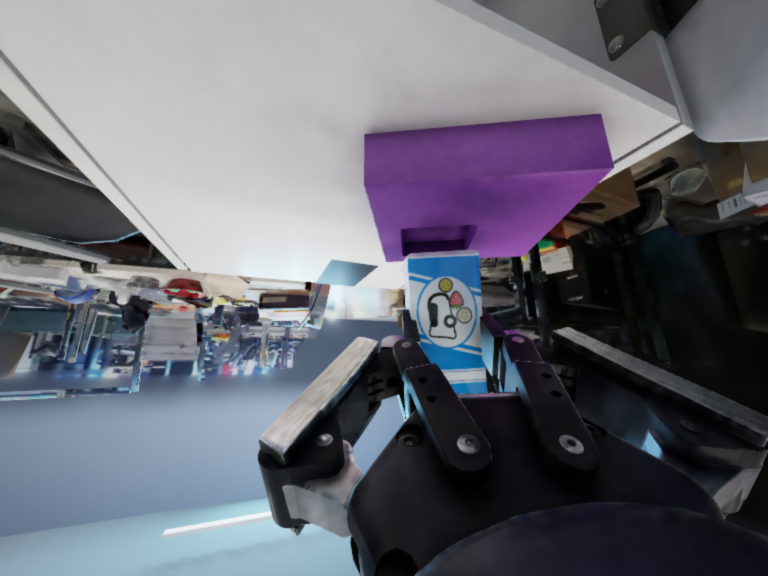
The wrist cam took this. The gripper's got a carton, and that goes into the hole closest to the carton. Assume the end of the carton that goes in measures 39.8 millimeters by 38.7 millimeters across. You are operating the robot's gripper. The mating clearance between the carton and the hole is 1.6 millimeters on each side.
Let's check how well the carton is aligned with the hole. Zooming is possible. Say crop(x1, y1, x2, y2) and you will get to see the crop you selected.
crop(280, 190, 520, 430)
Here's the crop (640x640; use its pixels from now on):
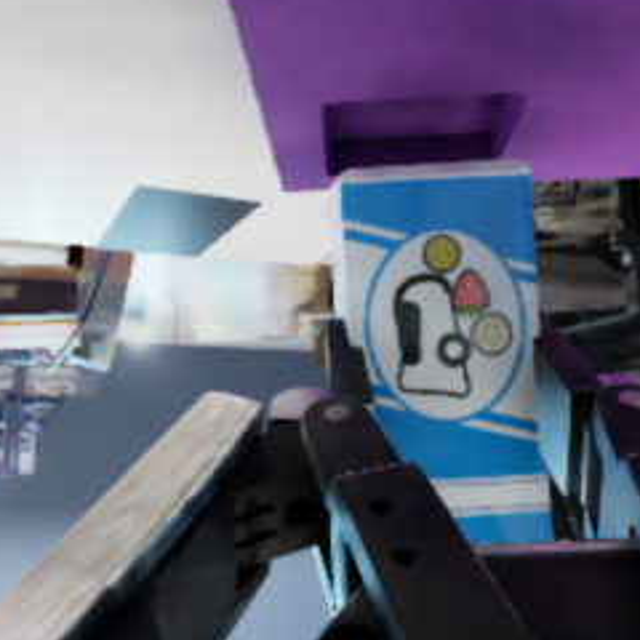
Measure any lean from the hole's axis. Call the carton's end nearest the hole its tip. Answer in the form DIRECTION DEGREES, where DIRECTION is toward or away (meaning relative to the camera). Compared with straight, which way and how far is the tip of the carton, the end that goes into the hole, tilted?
toward 15
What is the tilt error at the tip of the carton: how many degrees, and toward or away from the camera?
15° toward the camera
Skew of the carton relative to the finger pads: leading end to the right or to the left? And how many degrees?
left, 1°
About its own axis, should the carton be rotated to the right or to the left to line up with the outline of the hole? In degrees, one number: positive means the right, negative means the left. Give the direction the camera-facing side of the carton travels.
-5
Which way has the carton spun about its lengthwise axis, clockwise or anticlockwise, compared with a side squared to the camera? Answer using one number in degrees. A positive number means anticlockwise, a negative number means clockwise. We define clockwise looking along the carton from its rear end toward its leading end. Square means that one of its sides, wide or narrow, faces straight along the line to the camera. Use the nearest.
-11
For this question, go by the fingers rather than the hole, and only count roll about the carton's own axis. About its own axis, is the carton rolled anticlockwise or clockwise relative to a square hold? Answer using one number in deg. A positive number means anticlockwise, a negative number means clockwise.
-1
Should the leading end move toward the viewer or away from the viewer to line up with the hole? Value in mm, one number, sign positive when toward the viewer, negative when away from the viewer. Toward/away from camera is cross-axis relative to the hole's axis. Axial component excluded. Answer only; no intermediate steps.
0.3
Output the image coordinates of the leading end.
[418, 173]
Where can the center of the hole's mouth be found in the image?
[416, 140]
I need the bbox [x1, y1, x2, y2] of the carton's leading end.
[327, 157, 531, 186]
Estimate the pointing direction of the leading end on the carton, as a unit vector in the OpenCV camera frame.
[-0.06, -1.00, -0.01]
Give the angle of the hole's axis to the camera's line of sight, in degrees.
67°
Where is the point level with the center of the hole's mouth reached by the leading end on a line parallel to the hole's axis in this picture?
[416, 140]
